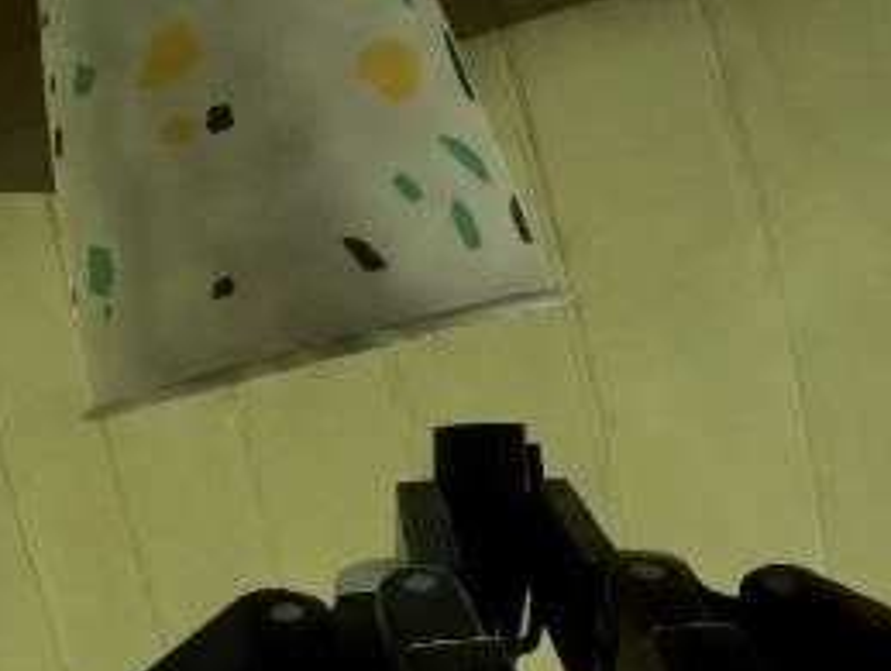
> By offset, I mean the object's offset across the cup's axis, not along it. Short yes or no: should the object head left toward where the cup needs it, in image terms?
Yes
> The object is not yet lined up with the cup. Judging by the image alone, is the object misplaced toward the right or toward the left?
Toward the right
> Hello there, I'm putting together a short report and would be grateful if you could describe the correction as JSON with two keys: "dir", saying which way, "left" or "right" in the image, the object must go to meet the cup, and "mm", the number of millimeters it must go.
{"dir": "left", "mm": 24}
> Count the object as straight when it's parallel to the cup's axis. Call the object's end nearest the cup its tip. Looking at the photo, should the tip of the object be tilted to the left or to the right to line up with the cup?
To the left.
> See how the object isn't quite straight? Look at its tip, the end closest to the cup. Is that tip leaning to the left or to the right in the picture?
Right
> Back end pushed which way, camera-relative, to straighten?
Away from the camera.
